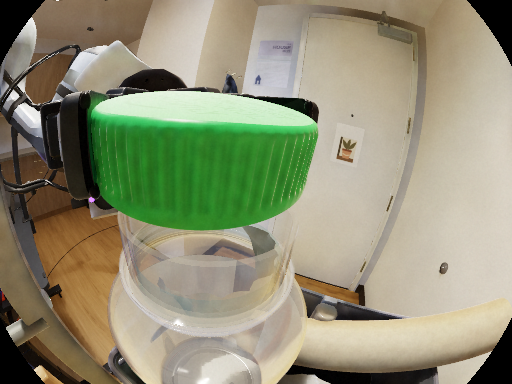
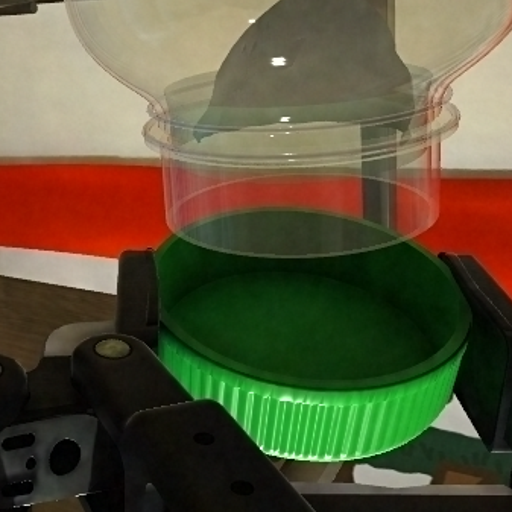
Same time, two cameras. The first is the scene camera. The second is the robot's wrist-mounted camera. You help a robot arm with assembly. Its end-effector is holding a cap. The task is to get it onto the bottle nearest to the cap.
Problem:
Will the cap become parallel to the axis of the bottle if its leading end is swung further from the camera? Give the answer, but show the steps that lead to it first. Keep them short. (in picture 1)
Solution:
If it were straight, the cap would be seen about 79° from end-on
It's seen about 67° from end-on
Its back end leans 79 - 67 = 12° nearer to the camera, so its leading end points further from the camera
=> no

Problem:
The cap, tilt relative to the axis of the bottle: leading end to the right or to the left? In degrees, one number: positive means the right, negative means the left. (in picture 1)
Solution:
+1

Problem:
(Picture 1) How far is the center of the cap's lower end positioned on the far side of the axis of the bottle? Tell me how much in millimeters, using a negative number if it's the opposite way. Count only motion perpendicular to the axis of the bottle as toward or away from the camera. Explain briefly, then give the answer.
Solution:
Picture 1: leading end at (201, 158), bottle at (208, 205)
Picture 2: leading end at (303, 282), bottle at (298, 210)
Let g be the gap along the axis, d the offset away from picture 1's camera, and s the offset to the right in picture 1
s ≈ -3.3 mm
In picture 1 it looks 13.2 mm out along the axis: 0.91 g + 0.41 d + 0.01 s = 13.2
In picture 2 it looks 0.4 mm across the axis (right is positive): 0.55 d + 0.84 s = 0.4
Solving: g = 11.9 mm, d = 5.8 mm
=> +5.8

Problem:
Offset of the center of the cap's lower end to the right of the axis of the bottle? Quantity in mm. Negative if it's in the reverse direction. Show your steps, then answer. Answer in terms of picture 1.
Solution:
Leading end at (201, 158), bottle at (208, 205)
Gap along the axis ≈ 11.9 mm
Pushed straight on, it lands at (198, 196)
Its miss has a component of 11.2 px to the left
Scale that way ≈ 3.41 px/mm
Offset = 11.2 / 3.41 = 3.3 mm
=> -3.3

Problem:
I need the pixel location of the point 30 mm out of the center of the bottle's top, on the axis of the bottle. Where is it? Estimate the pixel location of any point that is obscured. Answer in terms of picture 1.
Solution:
(222, 93)

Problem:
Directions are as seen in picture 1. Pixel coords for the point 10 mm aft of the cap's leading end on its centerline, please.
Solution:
(203, 124)

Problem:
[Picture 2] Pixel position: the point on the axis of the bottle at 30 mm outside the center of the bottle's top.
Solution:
(304, 352)

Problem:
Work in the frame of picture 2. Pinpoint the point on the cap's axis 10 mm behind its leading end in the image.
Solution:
(298, 325)

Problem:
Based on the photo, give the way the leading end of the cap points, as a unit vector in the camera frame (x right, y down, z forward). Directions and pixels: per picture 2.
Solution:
[0.01, -0.88, -0.48]

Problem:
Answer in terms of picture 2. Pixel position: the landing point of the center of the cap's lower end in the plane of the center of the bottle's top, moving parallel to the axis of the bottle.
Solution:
(301, 222)

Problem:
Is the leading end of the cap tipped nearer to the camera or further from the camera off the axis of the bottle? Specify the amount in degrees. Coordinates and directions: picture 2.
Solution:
10° nearer

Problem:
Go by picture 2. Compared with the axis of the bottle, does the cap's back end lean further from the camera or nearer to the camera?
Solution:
further

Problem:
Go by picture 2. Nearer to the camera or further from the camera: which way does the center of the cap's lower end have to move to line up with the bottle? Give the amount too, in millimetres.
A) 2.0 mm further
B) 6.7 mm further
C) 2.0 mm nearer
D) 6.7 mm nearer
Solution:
B

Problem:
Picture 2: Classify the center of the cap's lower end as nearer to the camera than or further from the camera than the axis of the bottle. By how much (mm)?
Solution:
6.7 mm nearer
